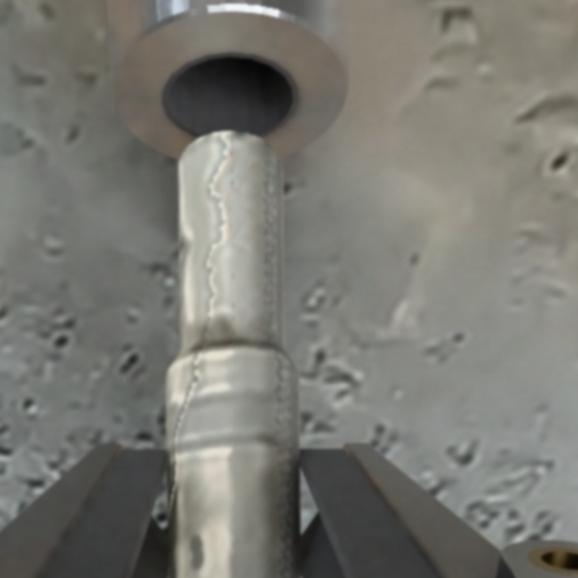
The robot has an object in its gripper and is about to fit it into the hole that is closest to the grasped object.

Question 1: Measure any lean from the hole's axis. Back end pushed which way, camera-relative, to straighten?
Away from the camera.
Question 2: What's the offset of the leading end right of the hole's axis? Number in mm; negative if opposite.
-0.3
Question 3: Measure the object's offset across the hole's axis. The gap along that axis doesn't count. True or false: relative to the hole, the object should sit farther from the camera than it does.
False
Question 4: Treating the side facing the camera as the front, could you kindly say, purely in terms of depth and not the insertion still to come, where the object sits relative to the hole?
Behind it
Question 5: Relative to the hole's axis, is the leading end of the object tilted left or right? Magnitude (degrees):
1 degree right
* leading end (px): (230, 166)
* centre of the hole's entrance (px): (230, 101)
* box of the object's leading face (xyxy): [177, 128, 282, 199]
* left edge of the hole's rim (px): (167, 103)
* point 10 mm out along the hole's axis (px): (232, 166)
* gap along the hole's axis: 8.7 mm
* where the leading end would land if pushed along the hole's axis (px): (228, 110)
